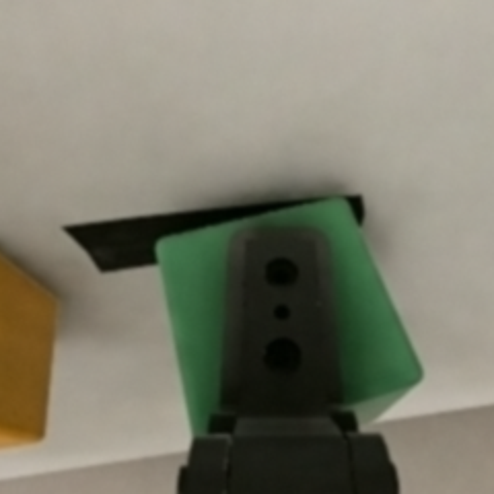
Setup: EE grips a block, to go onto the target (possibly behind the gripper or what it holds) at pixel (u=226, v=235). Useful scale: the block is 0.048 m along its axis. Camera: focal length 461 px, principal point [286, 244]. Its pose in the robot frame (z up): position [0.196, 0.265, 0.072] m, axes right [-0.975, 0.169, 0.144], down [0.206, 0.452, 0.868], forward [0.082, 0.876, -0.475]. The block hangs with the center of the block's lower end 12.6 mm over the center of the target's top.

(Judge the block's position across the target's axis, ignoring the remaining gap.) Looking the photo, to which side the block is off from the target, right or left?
Right
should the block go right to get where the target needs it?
no
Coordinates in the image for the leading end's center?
[255, 259]
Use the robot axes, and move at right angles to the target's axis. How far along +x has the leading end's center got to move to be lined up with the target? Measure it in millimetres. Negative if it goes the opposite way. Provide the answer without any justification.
9
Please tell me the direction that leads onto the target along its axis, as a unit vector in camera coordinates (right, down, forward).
[-0.14, -0.87, 0.48]
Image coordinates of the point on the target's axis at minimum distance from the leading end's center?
[229, 272]
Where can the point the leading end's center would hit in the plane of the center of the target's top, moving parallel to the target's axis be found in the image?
[250, 222]
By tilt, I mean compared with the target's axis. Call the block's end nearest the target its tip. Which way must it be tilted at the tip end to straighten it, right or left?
right
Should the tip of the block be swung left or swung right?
It should be swung right.
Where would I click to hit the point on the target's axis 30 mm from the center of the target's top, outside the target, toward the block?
[235, 329]
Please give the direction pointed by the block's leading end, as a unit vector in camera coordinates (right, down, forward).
[-0.29, -0.83, 0.47]
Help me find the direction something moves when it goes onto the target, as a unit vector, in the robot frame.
[0.00, 0.00, -1.00]
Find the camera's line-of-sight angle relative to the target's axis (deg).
59°
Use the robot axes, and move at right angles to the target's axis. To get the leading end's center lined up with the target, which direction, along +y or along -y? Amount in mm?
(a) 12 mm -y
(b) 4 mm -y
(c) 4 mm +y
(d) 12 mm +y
c
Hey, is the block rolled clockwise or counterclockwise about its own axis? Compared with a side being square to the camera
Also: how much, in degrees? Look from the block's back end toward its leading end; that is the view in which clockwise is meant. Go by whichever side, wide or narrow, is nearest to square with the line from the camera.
clockwise, 7°
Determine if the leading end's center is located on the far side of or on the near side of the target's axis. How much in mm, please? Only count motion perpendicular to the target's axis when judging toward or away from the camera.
near side, 6 mm
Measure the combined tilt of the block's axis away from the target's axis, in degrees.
9°
